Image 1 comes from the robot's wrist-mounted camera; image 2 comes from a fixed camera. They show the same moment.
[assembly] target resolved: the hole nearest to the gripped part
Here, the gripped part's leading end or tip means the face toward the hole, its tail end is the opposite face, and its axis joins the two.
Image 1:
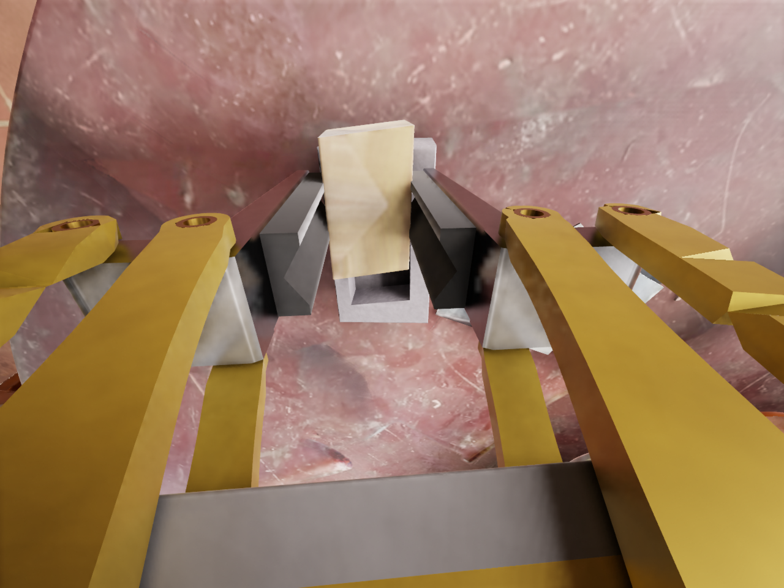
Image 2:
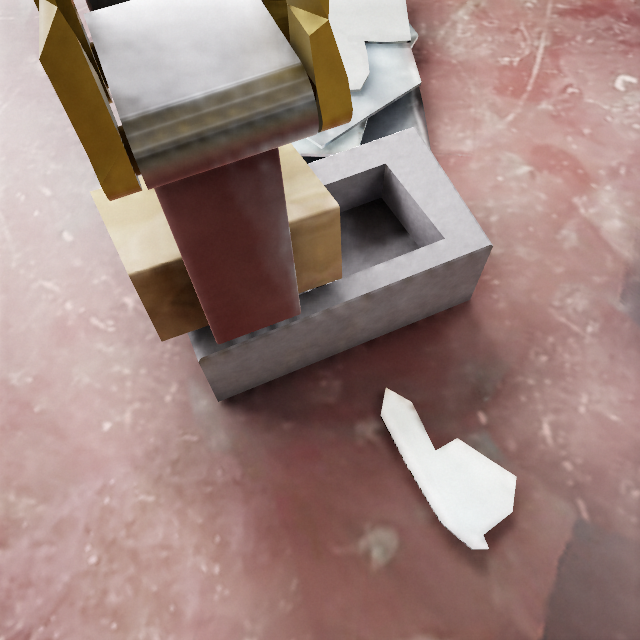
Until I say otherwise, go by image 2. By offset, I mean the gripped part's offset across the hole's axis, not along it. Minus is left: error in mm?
-30.3 mm

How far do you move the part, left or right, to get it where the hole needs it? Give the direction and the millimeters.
30.3 mm right

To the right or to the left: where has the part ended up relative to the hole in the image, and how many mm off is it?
To the left, 30.3 mm

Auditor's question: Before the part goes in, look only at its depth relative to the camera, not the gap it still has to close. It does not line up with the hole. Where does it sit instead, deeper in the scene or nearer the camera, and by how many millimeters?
Nearer the camera, 11.8 mm

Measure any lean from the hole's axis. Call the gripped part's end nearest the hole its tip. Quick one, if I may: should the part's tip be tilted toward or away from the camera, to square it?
Away

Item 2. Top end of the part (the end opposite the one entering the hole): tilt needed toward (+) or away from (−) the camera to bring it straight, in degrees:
8°
